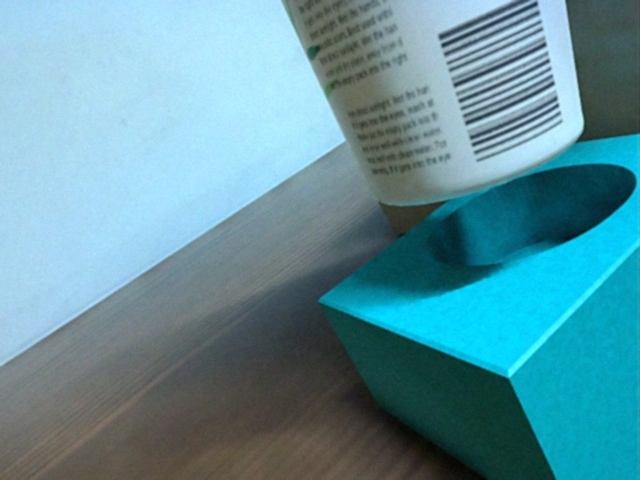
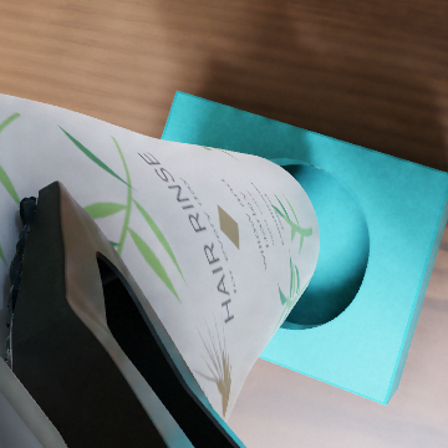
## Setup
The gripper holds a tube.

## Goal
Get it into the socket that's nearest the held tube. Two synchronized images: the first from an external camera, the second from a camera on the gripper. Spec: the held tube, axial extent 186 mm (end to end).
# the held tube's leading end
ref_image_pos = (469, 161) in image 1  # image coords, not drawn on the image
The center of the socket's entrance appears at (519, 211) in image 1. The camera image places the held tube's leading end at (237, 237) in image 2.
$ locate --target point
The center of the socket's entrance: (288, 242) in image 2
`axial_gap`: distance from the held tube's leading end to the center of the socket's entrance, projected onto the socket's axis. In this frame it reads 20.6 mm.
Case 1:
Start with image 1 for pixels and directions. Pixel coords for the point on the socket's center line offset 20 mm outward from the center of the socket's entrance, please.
(492, 143)
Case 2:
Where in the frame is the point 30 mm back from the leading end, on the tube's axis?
(429, 34)
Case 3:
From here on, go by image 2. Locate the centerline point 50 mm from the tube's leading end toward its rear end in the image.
(199, 251)
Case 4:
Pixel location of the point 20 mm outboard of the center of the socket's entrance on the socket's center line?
(275, 241)
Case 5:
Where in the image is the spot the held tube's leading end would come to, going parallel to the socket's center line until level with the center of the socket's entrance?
(252, 238)
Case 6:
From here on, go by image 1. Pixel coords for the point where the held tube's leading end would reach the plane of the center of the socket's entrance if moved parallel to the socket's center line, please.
(500, 234)
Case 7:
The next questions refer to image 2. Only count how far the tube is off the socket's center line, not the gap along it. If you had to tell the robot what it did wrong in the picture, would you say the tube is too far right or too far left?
I'd say it's too far left.
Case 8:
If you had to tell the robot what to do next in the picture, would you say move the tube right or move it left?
I'd say move it right.
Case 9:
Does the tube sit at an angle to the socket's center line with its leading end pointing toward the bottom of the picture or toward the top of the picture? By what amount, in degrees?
Up, 5 degrees
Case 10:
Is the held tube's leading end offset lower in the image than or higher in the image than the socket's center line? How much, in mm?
Higher, 1.2 mm
